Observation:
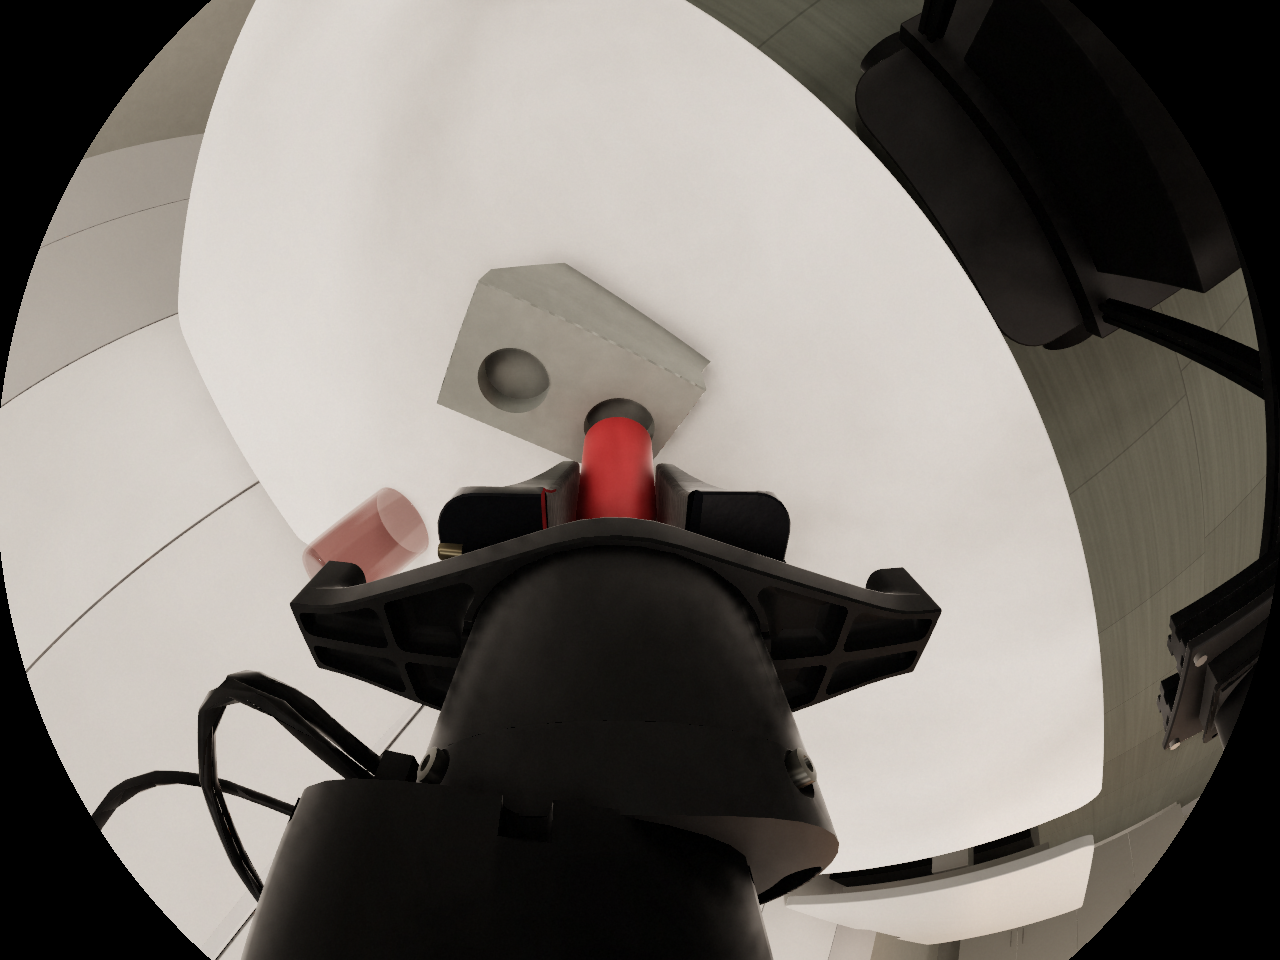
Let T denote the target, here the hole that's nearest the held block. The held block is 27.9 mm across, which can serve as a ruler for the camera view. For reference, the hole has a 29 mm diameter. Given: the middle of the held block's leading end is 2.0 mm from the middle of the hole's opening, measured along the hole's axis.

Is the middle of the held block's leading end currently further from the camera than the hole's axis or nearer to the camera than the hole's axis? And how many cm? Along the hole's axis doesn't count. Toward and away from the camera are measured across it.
Further, 0.66 cm

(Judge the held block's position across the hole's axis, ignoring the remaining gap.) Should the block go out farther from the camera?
No

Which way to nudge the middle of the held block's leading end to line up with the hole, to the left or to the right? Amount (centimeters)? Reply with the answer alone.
Right, 0.03 cm
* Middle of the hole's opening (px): (619, 428)
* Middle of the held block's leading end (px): (617, 444)
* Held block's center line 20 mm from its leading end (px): (617, 475)
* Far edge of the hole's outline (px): (617, 456)
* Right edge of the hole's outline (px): (654, 430)
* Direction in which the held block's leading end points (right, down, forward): [-0.03, -0.66, 0.75]
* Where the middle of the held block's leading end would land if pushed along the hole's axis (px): (617, 441)
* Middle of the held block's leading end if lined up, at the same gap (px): (619, 431)
